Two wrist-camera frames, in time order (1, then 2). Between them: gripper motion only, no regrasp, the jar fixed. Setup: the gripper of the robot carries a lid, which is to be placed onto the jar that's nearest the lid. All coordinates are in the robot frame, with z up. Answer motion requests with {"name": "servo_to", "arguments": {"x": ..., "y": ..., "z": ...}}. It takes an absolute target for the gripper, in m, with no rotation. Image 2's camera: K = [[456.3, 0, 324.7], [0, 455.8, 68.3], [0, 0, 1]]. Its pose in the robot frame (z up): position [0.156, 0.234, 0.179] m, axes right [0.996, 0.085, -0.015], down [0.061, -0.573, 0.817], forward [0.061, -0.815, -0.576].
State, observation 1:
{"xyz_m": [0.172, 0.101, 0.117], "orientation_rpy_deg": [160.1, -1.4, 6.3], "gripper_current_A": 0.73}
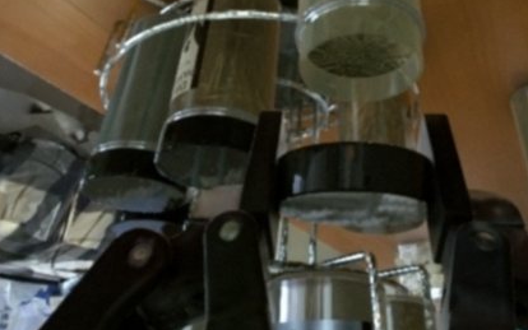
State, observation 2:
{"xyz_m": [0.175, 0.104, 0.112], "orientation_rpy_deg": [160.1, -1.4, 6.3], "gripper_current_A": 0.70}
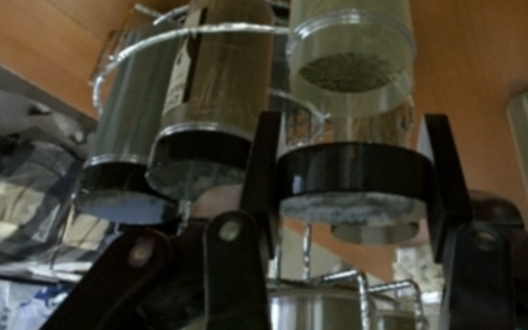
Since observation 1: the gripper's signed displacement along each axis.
[0.003, 0.003, -0.005]
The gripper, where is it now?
[0.175, 0.104, 0.112]
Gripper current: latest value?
0.70 A
